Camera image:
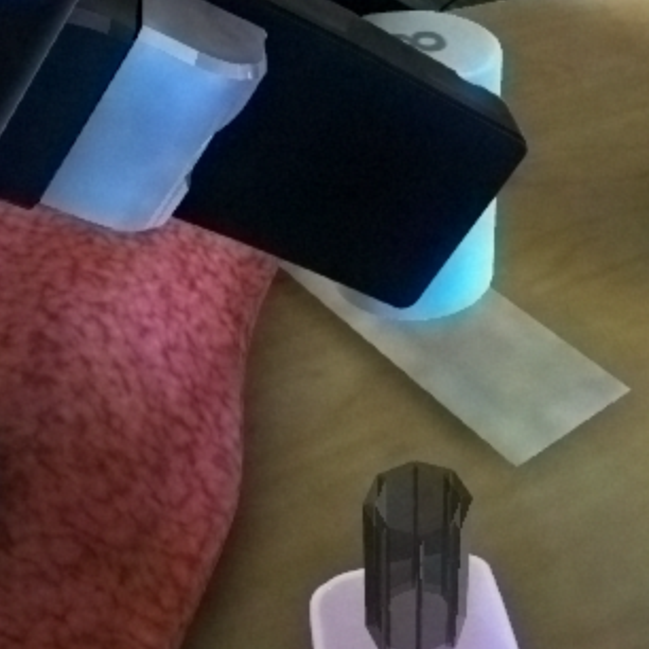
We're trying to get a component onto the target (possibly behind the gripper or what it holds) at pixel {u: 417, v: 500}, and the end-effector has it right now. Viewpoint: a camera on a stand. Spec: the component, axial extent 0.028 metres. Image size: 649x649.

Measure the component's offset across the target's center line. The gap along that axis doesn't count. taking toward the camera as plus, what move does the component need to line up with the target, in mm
+3.3 mm
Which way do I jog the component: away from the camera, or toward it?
toward
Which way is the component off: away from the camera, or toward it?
away
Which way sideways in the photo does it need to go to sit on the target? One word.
right
